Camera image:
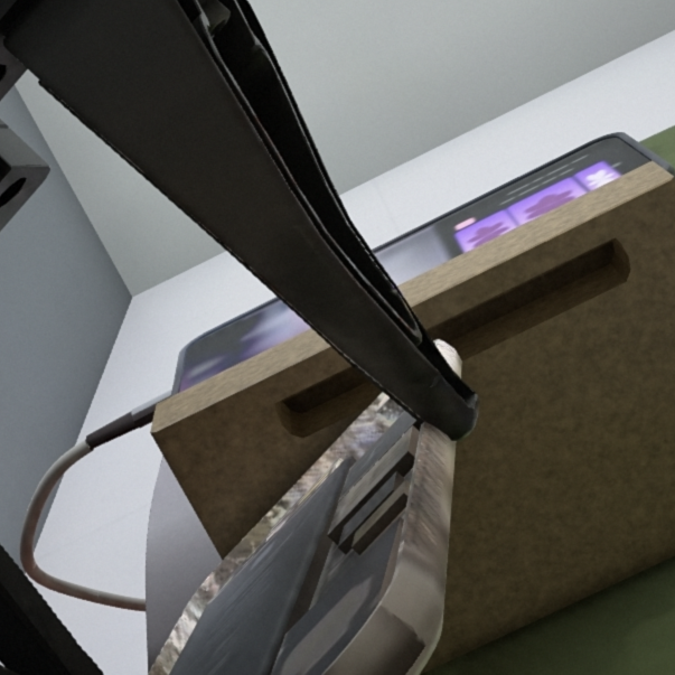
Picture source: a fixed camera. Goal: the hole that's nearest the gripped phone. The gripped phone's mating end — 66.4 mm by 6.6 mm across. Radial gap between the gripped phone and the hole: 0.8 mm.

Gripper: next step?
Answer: Swing the gripped phone's tail end 6° right and 9° to the far side, pivoting on its leading end. Twist it 21° clockwise, as seen from its tail end. Shift the gripped phone 26.6 mm right and 18.2 mm to the near side. Then slide it straight in.

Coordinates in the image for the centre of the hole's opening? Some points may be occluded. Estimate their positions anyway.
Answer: [453, 341]

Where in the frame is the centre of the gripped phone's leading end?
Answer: [328, 472]

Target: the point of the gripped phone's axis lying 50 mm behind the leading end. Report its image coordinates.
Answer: [293, 562]

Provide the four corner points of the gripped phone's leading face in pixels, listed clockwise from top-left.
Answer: [422, 348], [447, 371], [237, 592], [212, 570]

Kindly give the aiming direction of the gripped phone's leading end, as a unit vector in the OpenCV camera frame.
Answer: [0.11, -0.11, 0.99]

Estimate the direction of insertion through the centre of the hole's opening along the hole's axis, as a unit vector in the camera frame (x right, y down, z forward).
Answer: [-0.03, -0.24, 0.97]

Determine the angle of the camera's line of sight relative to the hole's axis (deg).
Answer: 19°

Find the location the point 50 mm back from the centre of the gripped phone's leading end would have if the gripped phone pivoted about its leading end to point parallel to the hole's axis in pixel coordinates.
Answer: [341, 603]

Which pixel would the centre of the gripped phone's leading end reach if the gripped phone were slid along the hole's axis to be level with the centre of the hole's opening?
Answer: [328, 467]
